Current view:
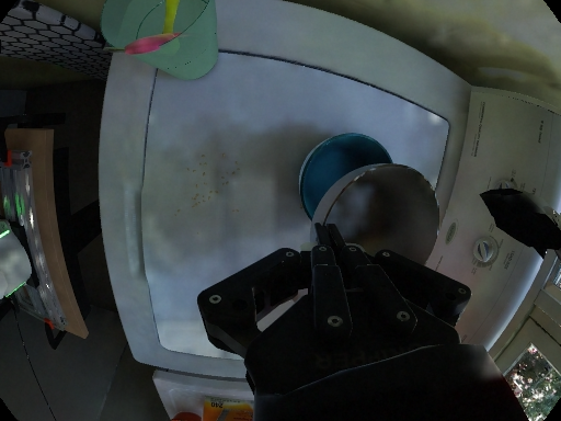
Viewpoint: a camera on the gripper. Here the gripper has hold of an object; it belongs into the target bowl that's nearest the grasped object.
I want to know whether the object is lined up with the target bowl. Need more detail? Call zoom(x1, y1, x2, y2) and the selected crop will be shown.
zoom(180, 90, 440, 350)
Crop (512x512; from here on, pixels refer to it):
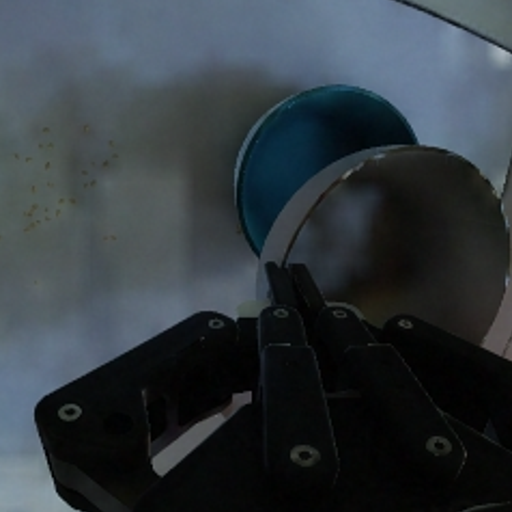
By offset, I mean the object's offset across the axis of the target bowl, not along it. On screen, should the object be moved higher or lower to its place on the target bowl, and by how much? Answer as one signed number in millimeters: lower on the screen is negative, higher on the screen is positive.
+23.1 mm
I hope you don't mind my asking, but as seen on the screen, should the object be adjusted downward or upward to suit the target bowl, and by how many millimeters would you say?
Upward, 23.1 mm
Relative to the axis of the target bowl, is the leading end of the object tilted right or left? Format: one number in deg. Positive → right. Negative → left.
0
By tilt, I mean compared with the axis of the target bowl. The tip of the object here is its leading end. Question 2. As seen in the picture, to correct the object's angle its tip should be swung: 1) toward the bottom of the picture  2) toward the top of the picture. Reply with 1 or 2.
2
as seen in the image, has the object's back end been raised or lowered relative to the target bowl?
it's been raised.
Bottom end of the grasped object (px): (347, 248)
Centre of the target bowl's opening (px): (339, 191)
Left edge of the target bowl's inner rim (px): (241, 193)
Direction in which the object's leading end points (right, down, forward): [-0.12, -0.27, 0.96]
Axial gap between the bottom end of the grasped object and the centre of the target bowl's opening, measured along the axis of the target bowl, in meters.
Hard to tell at this size: roughly 0.0150 to 0.0420 m. A closer look would settle it.
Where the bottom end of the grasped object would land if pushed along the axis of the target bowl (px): (326, 231)
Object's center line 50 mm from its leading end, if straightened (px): (395, 290)
